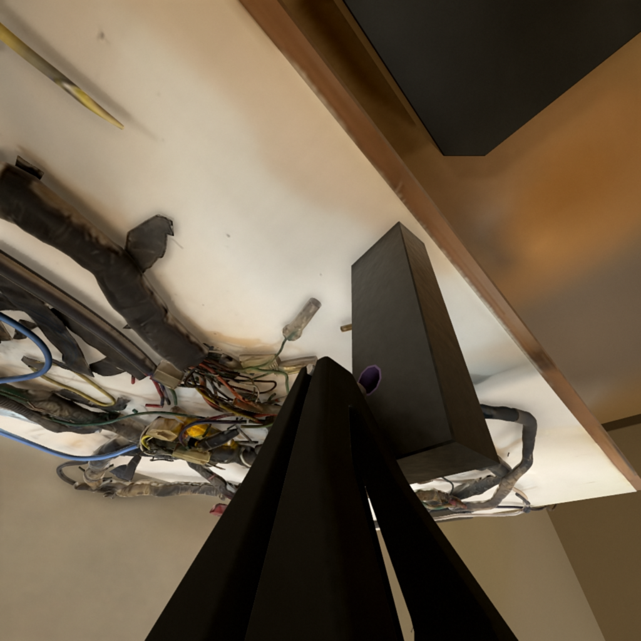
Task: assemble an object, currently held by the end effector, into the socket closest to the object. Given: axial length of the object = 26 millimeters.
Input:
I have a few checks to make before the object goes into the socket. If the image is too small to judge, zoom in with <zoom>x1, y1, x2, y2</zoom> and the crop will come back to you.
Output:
<zoom>290, 360, 410, 480</zoom>
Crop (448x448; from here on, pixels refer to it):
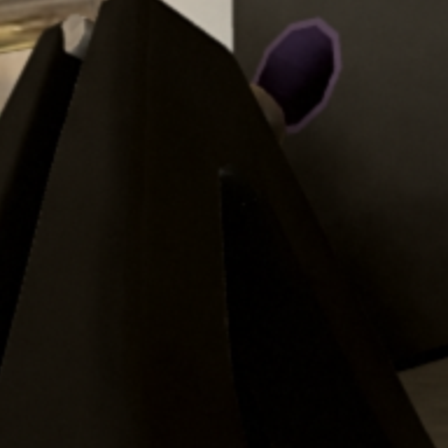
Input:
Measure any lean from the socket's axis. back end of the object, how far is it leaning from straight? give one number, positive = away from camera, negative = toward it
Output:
-12°
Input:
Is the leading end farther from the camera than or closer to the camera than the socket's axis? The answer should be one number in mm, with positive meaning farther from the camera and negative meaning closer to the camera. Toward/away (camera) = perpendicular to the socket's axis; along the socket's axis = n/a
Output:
-3.7
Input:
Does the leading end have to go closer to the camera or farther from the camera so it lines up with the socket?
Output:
Farther
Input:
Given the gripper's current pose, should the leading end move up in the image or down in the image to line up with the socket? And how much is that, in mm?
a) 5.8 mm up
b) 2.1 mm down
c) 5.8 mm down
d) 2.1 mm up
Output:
a
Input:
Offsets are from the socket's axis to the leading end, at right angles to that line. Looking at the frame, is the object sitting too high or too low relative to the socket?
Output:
Too low
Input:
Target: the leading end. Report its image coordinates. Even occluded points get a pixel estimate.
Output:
(269, 132)
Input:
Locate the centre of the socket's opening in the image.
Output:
(294, 75)
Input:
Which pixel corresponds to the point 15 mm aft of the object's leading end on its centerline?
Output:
(163, 81)
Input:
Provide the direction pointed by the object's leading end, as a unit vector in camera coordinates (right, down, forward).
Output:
[0.68, 0.44, 0.58]
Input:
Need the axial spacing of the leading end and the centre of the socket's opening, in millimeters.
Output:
2.7
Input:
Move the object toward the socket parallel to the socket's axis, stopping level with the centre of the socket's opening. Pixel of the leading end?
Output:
(290, 143)
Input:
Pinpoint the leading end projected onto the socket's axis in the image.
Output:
(274, 65)
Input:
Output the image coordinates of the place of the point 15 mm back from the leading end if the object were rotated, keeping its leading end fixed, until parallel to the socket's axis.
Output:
(142, 69)
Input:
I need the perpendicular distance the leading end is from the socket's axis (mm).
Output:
6.9
